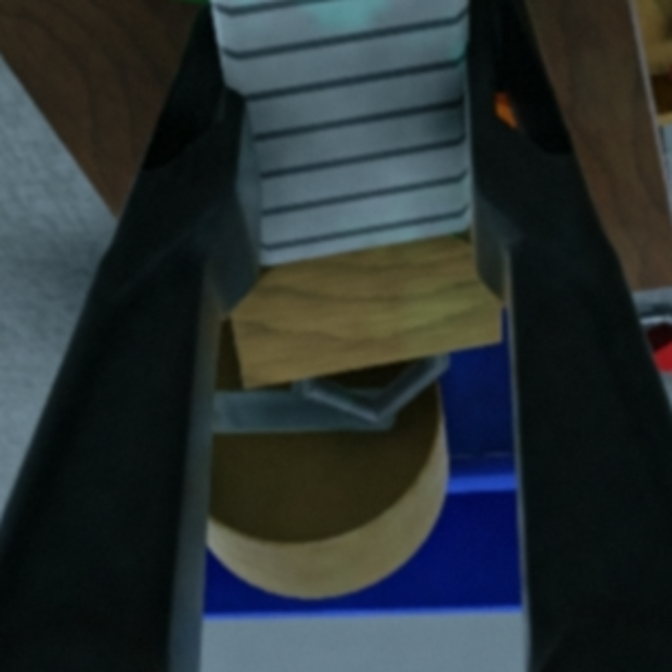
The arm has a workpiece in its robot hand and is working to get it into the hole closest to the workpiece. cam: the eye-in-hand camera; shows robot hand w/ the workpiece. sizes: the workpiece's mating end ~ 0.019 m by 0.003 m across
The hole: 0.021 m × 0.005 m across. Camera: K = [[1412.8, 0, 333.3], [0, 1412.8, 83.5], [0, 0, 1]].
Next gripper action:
Swing the workpiece's tail end 4° left and 9° closer to the camera, pivoting on its leading end. Twist it 13° clockwise, as seen from its tail end. Move the workpiece 8.6 mm left and 4.6 mm farther from the camera. Then push it straight in.
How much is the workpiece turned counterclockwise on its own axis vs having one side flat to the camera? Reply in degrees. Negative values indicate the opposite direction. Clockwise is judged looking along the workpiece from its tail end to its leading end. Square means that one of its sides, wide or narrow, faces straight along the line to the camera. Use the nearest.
6
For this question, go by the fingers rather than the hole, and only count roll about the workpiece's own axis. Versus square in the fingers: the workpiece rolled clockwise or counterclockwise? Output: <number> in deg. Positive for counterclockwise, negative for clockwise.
11
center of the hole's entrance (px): (301, 410)
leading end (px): (375, 420)
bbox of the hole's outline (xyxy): [219, 390, 385, 429]
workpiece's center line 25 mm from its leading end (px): (362, 285)
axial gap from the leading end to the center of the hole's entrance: 1.4 mm
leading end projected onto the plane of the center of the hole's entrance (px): (376, 426)
